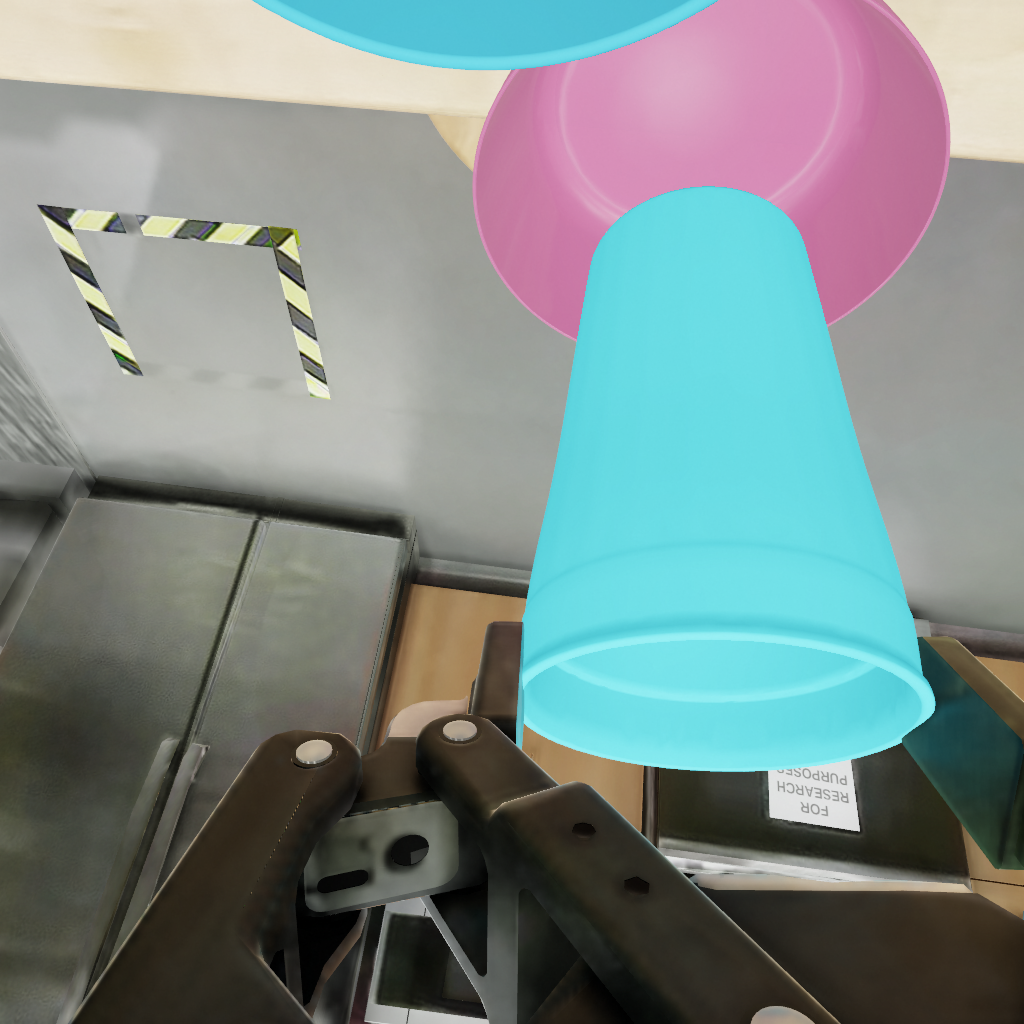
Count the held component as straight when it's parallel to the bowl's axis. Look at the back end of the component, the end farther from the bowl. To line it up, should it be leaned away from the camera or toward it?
Toward it
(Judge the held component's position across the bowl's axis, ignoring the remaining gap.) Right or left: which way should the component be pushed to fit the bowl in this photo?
It should be pushed to the right.
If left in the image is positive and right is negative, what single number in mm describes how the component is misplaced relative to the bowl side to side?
+1.0 mm
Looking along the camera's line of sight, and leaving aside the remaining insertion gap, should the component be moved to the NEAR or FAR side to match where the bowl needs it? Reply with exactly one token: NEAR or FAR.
NEAR
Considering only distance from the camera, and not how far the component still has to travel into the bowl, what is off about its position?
It is too far from the camera
